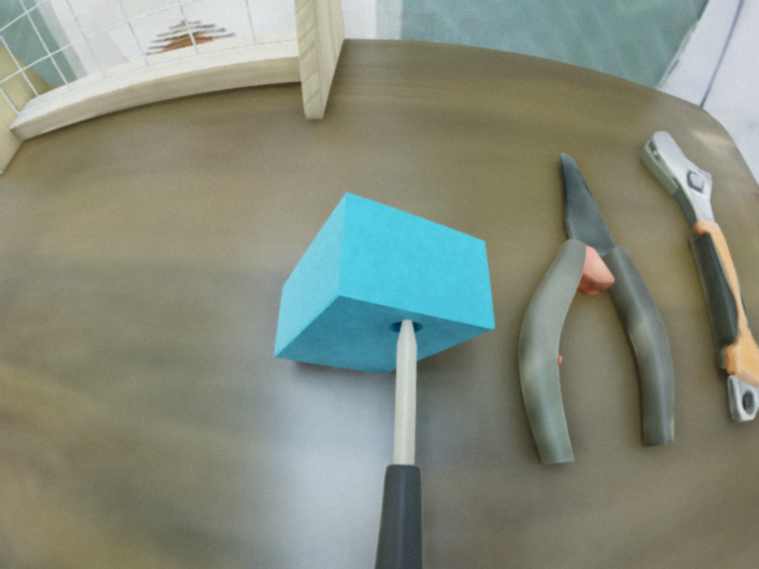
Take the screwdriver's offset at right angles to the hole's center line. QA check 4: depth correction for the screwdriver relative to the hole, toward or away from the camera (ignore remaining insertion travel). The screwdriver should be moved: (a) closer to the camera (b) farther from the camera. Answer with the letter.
b
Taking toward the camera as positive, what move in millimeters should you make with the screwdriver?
-7 mm
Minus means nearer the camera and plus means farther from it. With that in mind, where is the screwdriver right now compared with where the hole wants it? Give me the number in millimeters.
-7 mm
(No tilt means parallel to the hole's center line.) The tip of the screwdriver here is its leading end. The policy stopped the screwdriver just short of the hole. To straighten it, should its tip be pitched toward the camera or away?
Its tip should be pitched away from the camera.
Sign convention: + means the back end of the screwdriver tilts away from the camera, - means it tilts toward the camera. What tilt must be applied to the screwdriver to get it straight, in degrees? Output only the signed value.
-1.7
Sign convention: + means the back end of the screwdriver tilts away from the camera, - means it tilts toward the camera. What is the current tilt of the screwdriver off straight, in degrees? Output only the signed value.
+1.7
